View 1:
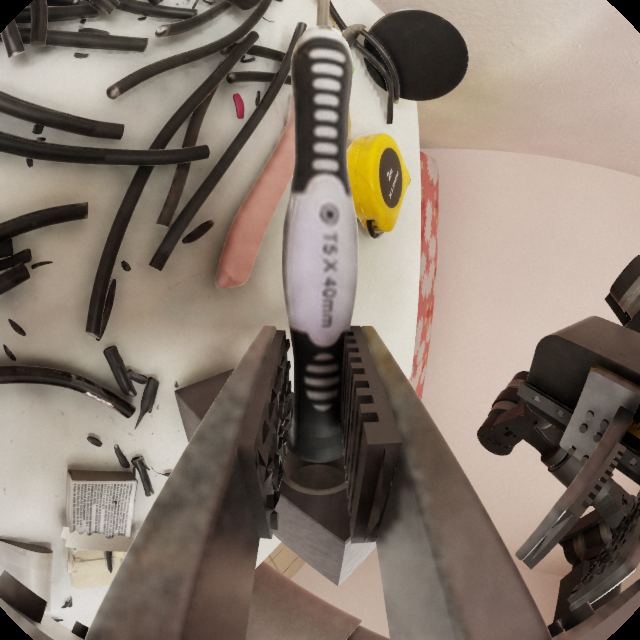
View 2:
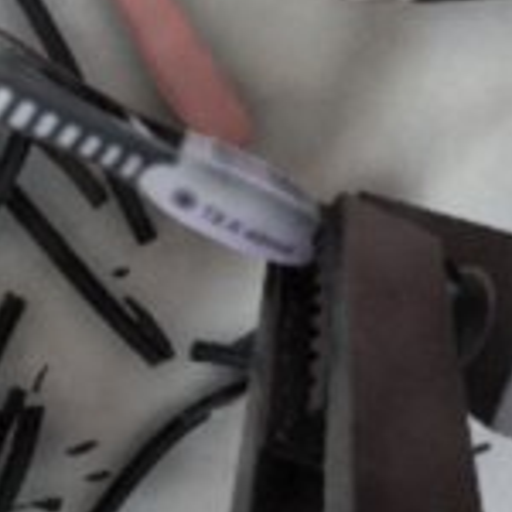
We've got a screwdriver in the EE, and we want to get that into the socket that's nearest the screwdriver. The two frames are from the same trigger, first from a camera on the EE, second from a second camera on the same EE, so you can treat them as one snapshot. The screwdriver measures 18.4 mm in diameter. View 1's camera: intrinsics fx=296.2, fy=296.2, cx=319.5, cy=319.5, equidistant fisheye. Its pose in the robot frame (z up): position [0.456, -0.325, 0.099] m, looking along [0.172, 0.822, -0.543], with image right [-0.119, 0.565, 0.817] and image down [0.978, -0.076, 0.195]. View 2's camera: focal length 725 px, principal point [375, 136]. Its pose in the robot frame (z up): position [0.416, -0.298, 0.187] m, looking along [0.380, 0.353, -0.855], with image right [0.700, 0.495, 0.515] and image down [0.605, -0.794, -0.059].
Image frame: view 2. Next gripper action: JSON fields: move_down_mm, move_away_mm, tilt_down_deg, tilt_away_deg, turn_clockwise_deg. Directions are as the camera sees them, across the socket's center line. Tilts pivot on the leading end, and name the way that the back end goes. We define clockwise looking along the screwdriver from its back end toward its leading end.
{"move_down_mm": 1.8, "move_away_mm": -1.7, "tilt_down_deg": 1, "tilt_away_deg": -1, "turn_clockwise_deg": 0}

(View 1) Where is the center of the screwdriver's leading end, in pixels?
[318, 443]

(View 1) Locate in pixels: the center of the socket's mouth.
[318, 462]

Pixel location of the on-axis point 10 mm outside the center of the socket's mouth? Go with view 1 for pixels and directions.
[319, 436]

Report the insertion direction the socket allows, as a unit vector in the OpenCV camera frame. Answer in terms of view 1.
[-0.01, 0.95, 0.32]

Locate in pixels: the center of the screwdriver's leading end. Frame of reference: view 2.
[434, 298]

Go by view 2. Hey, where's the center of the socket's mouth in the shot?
[455, 317]

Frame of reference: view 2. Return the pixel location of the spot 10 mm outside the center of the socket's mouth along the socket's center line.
[418, 300]

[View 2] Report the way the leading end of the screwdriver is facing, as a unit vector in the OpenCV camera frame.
[0.78, 0.46, 0.42]

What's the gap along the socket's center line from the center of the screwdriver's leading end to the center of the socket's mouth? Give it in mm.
5.3 mm

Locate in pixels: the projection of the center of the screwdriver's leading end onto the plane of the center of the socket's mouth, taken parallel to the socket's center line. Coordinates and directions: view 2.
[453, 307]

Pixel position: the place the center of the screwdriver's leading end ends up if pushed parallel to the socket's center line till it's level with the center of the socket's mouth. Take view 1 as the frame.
[318, 456]

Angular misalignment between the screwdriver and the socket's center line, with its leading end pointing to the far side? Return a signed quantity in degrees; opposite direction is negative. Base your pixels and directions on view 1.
-1

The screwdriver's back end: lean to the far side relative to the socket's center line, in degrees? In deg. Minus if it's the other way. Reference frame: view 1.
1
